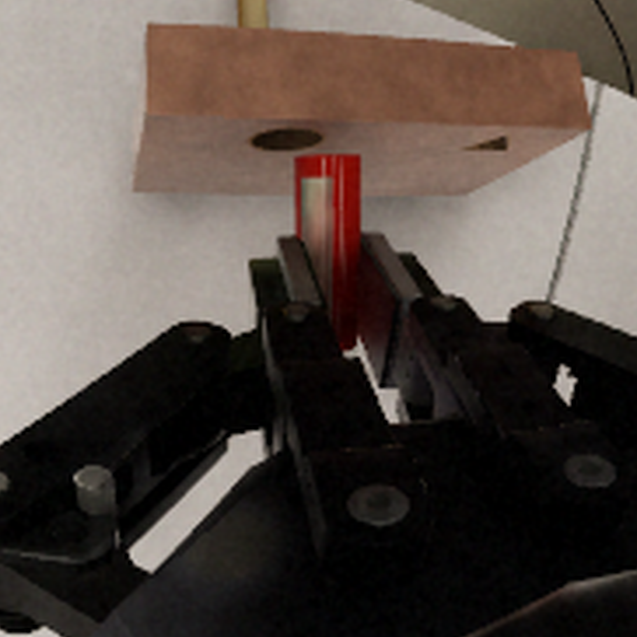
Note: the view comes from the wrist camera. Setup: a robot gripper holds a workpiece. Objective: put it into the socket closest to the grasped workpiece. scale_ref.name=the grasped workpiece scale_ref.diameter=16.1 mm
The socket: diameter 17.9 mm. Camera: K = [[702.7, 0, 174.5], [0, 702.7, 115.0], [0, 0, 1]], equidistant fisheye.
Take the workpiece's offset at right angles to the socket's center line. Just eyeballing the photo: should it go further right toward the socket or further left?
It should go further left.

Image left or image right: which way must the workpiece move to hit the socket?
Image left

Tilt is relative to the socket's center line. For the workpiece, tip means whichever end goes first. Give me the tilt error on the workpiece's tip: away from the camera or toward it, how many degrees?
Toward the camera, 15.1°

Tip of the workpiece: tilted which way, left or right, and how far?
2.4° to the right

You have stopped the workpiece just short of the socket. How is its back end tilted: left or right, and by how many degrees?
Left, 2.4°
